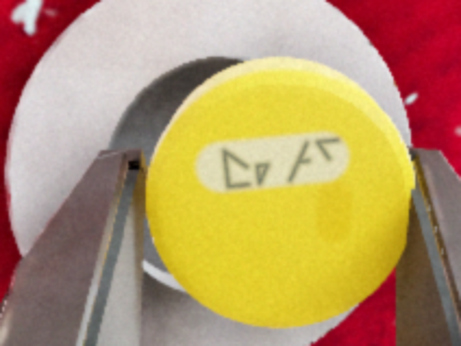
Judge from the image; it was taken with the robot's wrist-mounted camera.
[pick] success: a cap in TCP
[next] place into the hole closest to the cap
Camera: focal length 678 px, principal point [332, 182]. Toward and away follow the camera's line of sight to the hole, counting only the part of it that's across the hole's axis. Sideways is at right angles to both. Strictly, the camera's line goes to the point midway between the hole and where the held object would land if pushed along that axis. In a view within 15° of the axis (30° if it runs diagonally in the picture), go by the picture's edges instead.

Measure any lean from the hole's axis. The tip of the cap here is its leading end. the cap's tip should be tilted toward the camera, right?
yes
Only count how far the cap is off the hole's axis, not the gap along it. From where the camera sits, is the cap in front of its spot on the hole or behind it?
behind
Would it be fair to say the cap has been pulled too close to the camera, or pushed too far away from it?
pushed
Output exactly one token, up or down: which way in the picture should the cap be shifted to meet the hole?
down
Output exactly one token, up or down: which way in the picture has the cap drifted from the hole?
up
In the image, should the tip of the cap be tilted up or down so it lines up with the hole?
down
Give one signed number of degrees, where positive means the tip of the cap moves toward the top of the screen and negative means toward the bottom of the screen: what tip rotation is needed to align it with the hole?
-13
